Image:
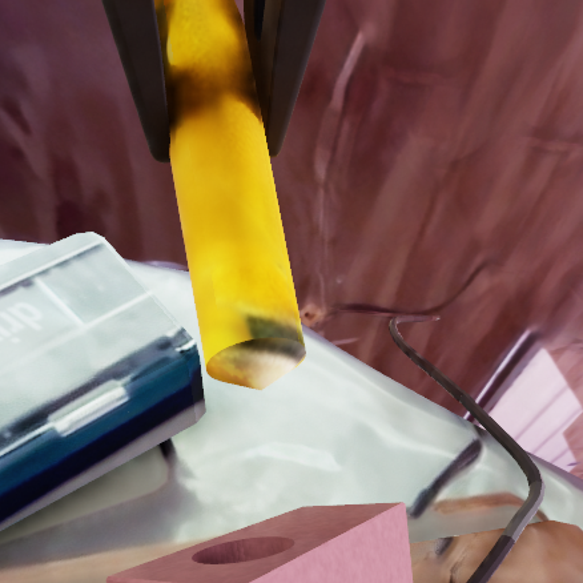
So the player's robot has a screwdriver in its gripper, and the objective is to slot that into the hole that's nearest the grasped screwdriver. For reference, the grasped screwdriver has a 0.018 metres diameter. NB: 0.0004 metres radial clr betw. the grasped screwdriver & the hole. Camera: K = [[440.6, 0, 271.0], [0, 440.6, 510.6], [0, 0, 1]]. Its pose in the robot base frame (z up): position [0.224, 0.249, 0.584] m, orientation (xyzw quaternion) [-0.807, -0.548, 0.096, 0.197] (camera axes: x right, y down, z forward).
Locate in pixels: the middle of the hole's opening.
(243, 549)
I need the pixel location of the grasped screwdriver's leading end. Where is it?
(261, 390)
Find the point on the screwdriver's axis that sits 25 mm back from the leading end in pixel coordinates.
(237, 258)
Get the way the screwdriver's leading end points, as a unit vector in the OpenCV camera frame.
[0.17, 0.98, -0.08]
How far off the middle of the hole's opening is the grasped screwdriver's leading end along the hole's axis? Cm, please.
2.76 cm
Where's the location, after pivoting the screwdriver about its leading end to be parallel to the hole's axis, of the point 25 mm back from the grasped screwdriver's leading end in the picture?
(240, 239)
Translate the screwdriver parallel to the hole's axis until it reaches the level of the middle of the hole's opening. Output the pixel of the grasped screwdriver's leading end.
(282, 542)
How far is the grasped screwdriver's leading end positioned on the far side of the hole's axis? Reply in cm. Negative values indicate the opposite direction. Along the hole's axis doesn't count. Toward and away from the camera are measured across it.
0.11
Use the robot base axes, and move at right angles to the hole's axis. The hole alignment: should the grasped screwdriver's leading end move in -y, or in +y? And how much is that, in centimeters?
0.72 cm -y
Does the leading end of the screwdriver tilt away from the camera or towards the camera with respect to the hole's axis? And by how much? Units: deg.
13° towards
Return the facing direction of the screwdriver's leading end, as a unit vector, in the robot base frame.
[0.93, -0.17, -0.33]
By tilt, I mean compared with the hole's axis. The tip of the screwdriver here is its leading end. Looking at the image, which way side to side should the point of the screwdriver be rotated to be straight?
Left
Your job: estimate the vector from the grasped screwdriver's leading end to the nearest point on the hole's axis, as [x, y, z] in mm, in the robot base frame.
[-1.2, -7.2, 0.2]
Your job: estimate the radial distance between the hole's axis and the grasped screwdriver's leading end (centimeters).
0.73
